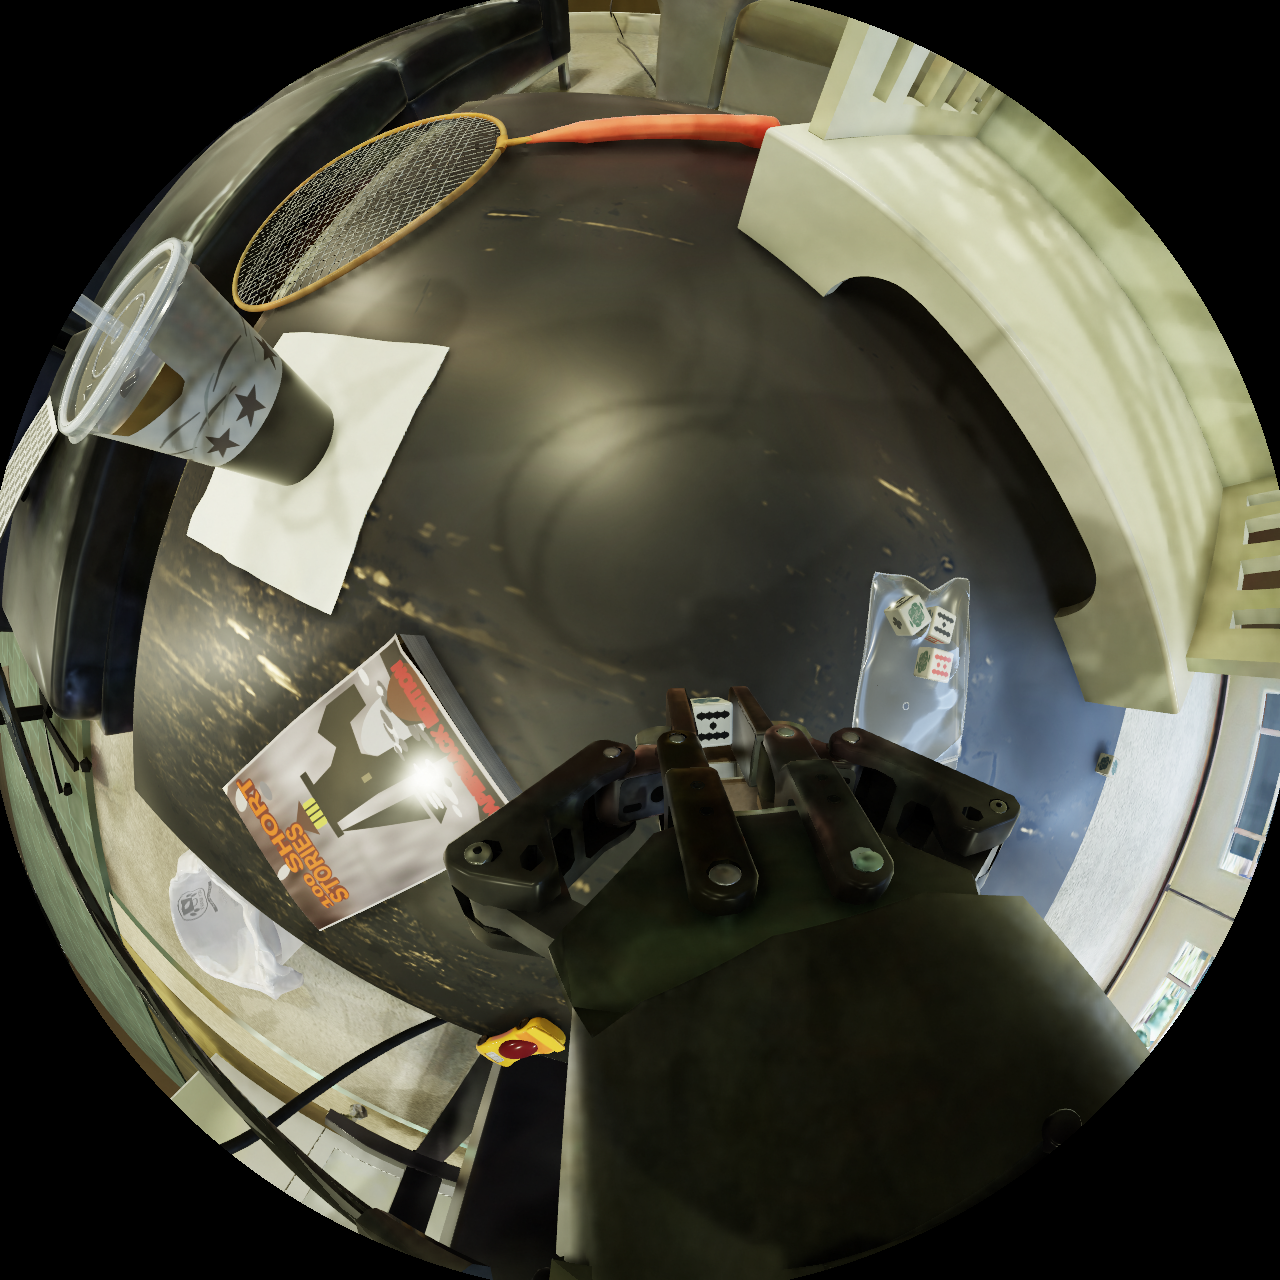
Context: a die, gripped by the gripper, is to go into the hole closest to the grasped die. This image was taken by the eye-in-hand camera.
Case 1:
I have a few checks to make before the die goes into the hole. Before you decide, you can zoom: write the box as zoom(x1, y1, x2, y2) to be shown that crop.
zoom(620, 670, 770, 820)
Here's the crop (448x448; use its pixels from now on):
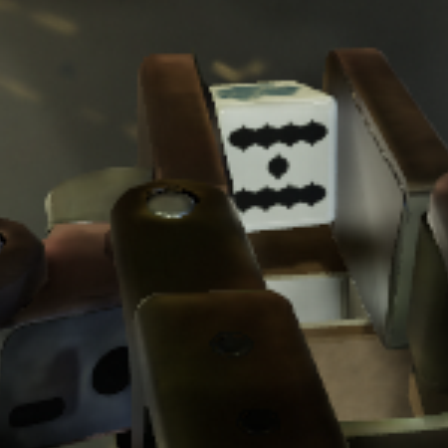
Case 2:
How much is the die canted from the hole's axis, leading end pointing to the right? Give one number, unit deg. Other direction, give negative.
0
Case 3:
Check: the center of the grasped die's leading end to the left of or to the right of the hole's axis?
Left
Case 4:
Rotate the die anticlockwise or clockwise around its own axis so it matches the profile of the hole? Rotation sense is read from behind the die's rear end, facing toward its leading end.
Clockwise
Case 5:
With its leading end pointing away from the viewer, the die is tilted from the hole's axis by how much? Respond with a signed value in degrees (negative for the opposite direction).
0
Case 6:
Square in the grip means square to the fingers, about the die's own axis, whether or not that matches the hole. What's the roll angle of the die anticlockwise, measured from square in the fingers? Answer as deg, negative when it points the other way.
+8
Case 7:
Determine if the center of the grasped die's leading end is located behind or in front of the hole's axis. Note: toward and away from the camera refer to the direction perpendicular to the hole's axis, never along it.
Behind
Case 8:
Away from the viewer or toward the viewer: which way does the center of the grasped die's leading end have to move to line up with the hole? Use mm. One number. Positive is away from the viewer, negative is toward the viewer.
-3.6
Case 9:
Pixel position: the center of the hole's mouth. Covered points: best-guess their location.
(292, 300)
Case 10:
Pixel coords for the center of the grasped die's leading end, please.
(257, 216)
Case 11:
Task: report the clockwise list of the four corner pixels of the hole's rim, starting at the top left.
(213, 282), (348, 276), (379, 318), (230, 326)
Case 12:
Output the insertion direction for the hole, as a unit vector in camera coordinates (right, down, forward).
[0.02, 1.00, 0.01]
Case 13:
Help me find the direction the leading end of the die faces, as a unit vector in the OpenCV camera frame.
[0.03, 1.00, 0.01]
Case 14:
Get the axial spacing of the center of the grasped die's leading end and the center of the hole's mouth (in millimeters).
9.9
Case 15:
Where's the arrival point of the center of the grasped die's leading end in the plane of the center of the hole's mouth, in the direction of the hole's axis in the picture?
(257, 292)
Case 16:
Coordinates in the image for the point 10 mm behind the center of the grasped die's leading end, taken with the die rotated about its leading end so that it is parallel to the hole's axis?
(257, 137)
